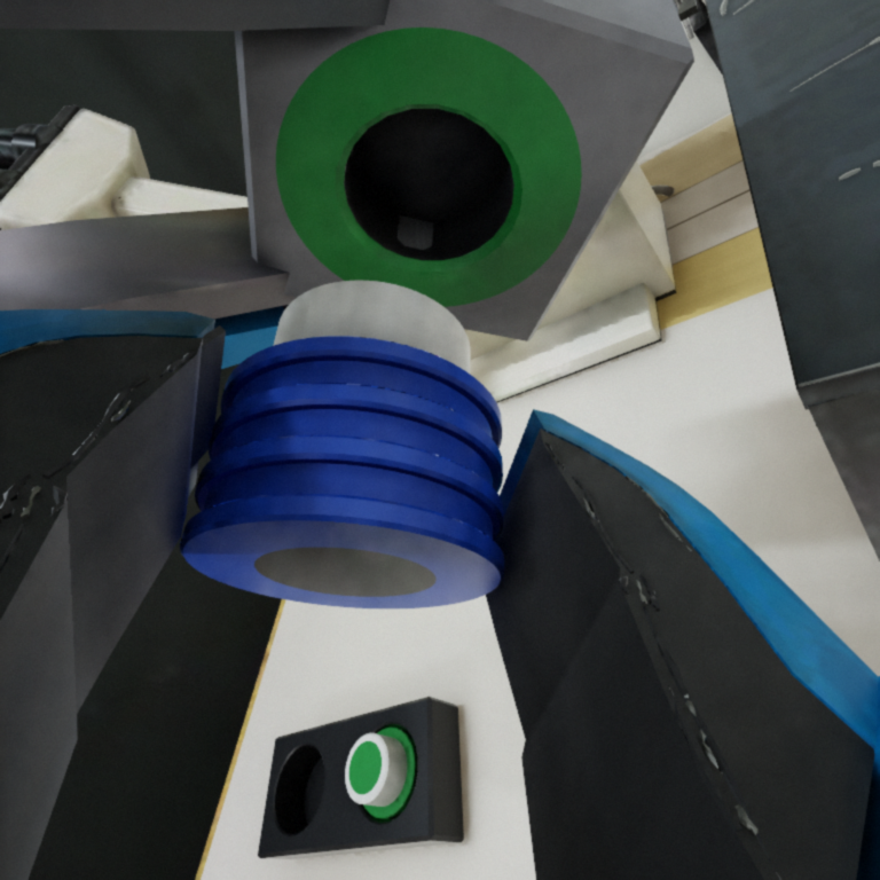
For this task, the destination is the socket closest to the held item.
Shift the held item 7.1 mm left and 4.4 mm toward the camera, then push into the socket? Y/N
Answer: No. That move goes the wrong way. Move the held item 7.1 mm right and 4.4 mm toward the camera. Then slide it straight in.
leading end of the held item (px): [375, 346]
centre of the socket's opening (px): [427, 199]
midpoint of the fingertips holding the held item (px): [364, 463]
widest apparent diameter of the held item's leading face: 193 px
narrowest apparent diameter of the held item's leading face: 121 px
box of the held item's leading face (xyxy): [279, 275, 469, 398]
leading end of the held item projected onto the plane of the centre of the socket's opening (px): [390, 214]
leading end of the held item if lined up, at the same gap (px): [420, 333]
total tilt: 1 degree
